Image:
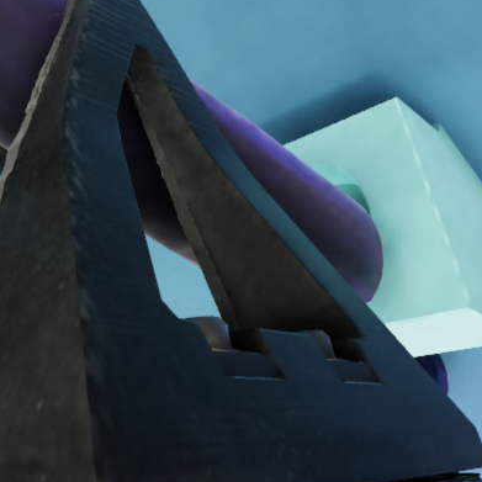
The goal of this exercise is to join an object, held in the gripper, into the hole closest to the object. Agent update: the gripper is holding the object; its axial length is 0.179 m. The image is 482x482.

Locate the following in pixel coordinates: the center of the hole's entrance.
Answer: (305, 228)
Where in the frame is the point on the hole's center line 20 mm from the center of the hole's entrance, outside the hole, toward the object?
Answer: (260, 202)
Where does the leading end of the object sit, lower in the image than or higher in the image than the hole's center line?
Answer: Lower
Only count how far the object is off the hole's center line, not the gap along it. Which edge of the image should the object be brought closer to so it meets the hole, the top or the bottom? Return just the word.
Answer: top
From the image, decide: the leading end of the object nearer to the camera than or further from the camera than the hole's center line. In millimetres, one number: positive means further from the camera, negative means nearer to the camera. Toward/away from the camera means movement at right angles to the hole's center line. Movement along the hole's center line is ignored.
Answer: -11.8
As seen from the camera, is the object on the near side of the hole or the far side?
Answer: near
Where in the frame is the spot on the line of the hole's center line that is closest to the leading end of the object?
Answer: (295, 223)
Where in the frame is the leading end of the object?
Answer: (321, 259)
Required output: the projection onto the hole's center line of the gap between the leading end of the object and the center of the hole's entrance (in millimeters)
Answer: 4.7 mm
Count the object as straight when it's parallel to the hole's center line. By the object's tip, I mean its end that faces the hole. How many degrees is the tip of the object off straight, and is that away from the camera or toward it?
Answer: 3°, toward the camera
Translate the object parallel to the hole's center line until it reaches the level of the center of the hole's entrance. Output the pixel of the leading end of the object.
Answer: (332, 265)
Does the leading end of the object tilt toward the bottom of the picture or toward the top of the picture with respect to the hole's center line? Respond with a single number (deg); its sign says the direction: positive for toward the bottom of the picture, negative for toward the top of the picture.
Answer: 3
